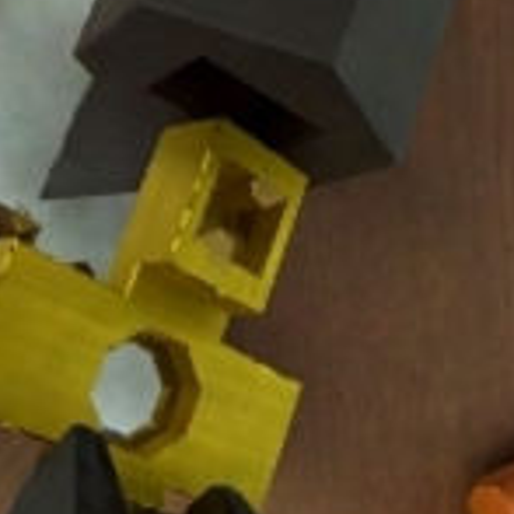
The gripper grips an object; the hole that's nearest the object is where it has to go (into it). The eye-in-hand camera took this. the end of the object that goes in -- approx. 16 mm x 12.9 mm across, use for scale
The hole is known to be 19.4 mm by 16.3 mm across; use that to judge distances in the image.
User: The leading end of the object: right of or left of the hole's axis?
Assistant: right
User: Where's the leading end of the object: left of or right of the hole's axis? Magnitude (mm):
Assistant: 2.2 mm right
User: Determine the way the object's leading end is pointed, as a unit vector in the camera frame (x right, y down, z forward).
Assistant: [0.32, -0.92, 0.22]
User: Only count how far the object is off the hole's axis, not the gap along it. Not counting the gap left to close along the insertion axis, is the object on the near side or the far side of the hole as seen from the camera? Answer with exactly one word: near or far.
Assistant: far
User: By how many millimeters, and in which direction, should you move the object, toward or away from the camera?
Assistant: 4.6 mm toward the camera
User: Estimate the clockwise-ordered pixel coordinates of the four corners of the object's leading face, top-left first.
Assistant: (163, 127), (222, 115), (310, 176), (248, 183)
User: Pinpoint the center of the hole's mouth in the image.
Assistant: (234, 110)
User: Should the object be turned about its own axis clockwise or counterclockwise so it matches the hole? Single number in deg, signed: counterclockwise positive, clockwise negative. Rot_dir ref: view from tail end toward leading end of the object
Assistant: 10
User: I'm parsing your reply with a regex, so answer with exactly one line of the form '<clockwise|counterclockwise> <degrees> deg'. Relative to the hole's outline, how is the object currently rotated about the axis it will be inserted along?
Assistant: clockwise 10 deg
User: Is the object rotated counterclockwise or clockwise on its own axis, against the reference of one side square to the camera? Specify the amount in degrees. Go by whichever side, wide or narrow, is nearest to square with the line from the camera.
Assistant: 33 degrees clockwise
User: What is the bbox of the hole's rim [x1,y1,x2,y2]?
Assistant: [144, 54, 328, 157]
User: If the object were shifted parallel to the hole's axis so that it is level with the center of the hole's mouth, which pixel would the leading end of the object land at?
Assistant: (244, 130)
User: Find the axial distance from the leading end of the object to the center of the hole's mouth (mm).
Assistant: 3.3
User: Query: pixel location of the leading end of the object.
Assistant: (236, 152)
